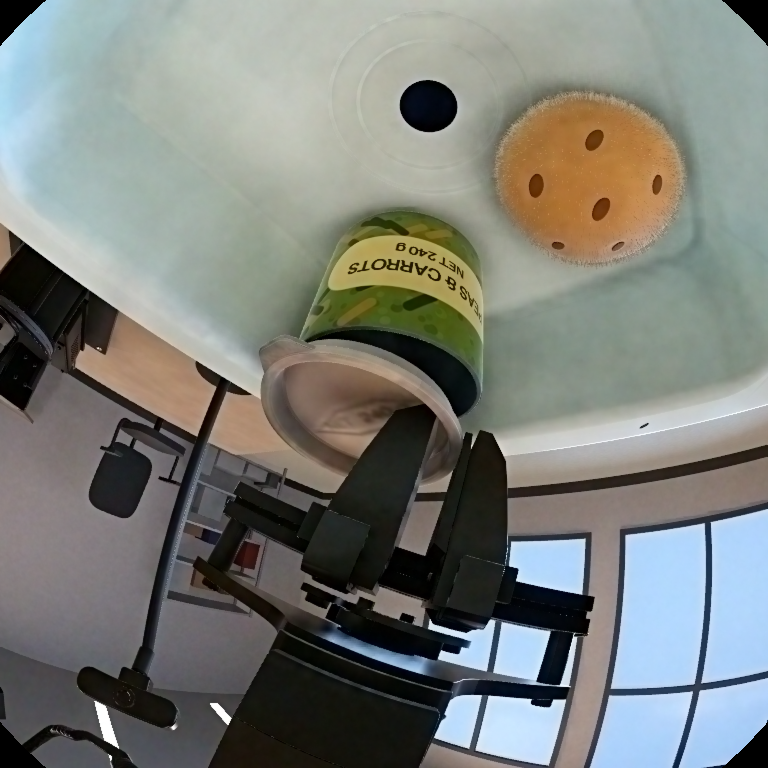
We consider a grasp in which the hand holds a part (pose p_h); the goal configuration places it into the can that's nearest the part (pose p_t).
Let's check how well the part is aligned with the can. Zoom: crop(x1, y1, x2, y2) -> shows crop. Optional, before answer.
crop(100, 160, 510, 570)
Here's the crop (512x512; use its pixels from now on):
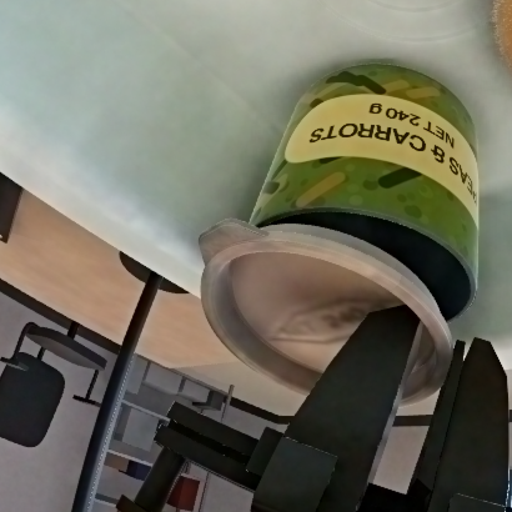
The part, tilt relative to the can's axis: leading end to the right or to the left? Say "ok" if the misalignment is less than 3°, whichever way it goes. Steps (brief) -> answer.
Leading end at x=329, y=313
10 mm back along its center line: x=317, y=345
If it were straight, that would be at x=321, y=350
The difference has a component of 5.2 px to the left
At about 4.13 px/mm, that's 5.2 / 4.13 = 1.3 mm
Its rear end leans asin(1.3 / 10) = 7° that way, so its leading end points to the right
Answer: Right
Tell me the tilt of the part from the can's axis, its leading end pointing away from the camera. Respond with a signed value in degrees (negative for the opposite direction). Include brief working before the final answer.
If it were straight, the part would be seen about 66° from end-on
It's seen about 55° from end-on
Its rear end leans 66 - 55 = 11° nearer to the camera, so its leading end points further from the camera
Answer: 11
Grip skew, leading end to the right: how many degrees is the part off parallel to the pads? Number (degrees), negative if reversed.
-5
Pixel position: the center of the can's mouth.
x=355, y=285
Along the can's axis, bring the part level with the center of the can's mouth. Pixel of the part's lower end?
x=336, y=281
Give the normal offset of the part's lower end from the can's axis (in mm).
5.0 mm
